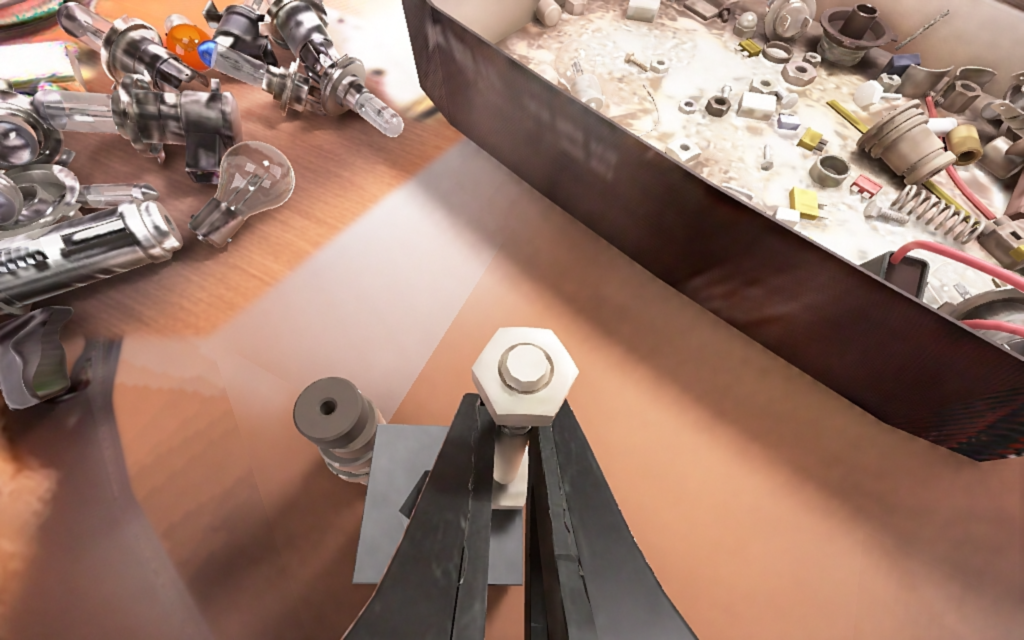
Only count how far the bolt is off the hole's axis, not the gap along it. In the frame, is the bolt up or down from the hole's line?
It's up from the line in the frame.

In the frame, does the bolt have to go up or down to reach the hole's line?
It has to go down in the frame.

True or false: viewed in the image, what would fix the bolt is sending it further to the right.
False

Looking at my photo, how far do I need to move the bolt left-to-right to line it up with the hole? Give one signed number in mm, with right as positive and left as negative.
-14 mm
